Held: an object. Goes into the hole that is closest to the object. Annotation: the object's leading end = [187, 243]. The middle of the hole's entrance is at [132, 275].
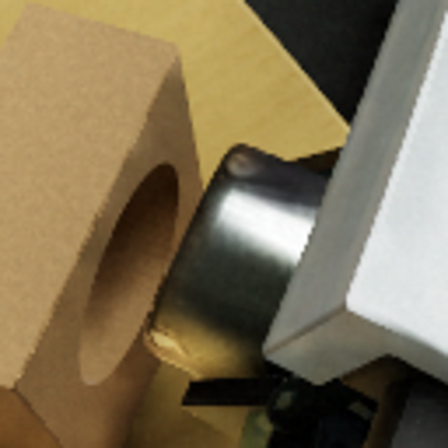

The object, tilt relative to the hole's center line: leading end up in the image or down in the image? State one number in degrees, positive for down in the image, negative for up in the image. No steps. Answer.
-5
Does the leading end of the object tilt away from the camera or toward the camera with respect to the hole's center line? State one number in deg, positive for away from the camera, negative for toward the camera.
-10
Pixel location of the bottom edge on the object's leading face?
[140, 346]
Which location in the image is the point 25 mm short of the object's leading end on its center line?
[278, 285]
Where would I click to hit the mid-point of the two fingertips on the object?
[252, 298]
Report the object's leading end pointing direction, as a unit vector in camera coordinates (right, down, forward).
[-0.89, -0.41, 0.19]
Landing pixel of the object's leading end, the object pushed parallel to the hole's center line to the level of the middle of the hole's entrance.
[147, 229]
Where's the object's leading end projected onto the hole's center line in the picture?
[171, 289]
